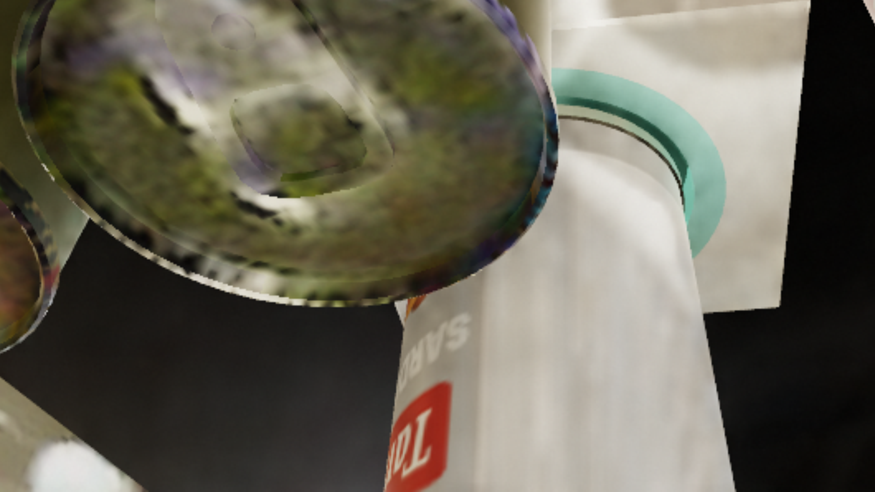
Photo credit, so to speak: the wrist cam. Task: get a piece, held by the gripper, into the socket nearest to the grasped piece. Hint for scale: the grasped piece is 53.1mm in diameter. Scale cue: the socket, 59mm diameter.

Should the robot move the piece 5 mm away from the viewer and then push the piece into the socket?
Yes. It's already straight, so go ahead.
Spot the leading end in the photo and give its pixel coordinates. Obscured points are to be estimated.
(550, 206)
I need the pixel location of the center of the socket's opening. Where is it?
(553, 205)
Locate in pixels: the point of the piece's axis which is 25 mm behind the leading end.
(553, 307)
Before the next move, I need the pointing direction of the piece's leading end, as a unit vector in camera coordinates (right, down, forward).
[-0.04, -0.67, 0.74]
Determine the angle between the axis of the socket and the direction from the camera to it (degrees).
46
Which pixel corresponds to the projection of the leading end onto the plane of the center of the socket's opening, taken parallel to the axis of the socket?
(550, 187)
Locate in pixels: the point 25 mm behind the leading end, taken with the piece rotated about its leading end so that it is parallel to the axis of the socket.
(551, 307)
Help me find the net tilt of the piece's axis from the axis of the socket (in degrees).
1
